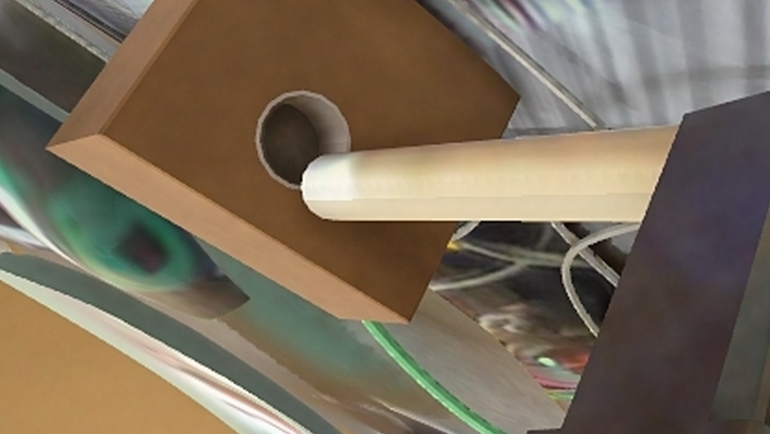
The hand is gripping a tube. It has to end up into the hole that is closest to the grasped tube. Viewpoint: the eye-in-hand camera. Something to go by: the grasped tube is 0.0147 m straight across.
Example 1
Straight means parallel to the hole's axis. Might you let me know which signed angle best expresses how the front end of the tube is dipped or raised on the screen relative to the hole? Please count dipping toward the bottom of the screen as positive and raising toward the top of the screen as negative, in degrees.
-2°

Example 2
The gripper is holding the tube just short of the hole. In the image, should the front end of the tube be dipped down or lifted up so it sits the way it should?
down

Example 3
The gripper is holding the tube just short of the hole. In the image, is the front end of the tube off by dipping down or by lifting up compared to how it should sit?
up

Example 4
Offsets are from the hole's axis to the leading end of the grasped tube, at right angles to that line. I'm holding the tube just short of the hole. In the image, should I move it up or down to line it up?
up

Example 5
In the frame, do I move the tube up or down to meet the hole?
up

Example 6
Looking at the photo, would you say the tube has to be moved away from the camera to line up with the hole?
No
